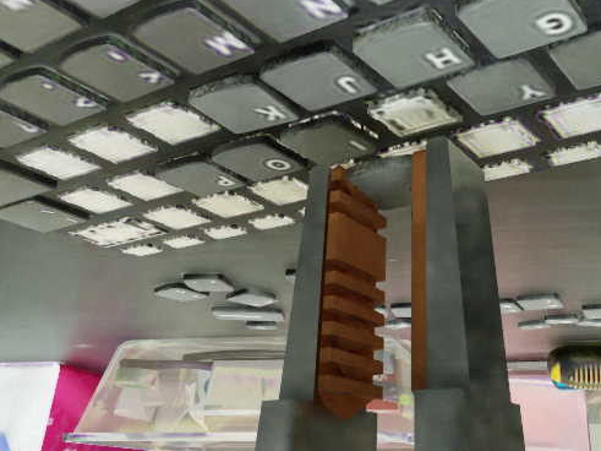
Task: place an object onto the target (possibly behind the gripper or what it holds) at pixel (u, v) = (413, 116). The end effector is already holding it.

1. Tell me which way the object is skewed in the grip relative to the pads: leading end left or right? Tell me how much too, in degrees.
Can't tell exactly from this view: somewhere between 10.0 deg left and 18.0 deg right. I'd look again from closer, or from another side.
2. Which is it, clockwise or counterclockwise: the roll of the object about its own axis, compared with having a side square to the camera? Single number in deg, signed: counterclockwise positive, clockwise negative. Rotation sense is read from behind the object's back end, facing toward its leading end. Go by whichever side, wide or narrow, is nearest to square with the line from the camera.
29.6
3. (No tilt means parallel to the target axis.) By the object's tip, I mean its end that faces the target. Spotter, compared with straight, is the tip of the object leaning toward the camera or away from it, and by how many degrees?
Away from the camera, 3.7°
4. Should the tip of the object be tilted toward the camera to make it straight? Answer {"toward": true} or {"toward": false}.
{"toward": true}
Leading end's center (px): (399, 177)
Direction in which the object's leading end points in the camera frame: [0.04, -0.84, 0.54]
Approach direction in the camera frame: [0.02, -0.88, 0.48]
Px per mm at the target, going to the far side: 2.5
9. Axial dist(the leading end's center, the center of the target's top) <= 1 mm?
No
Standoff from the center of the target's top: 12.8 mm
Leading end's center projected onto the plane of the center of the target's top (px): (401, 115)
